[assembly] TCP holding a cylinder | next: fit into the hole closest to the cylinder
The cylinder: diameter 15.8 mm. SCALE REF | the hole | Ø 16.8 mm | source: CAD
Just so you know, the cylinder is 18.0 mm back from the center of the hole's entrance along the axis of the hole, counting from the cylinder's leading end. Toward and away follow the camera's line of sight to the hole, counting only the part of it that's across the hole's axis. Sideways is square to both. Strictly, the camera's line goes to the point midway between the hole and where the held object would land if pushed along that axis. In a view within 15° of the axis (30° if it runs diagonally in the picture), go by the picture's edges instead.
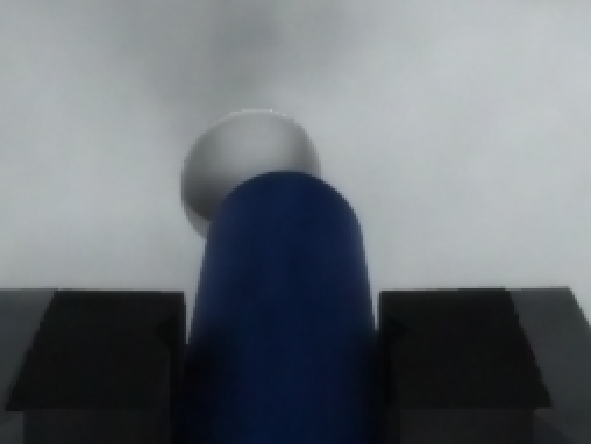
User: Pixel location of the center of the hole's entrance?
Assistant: [252, 181]
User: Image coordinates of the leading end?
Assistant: [284, 246]
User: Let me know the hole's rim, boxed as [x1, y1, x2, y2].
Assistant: [181, 110, 321, 252]
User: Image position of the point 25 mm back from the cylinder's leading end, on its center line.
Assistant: [282, 399]
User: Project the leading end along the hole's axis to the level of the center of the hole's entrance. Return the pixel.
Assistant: [252, 181]
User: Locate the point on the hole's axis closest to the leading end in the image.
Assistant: [284, 246]
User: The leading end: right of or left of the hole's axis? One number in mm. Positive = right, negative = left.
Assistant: 0.0
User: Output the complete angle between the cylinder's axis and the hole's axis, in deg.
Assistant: 12.8°
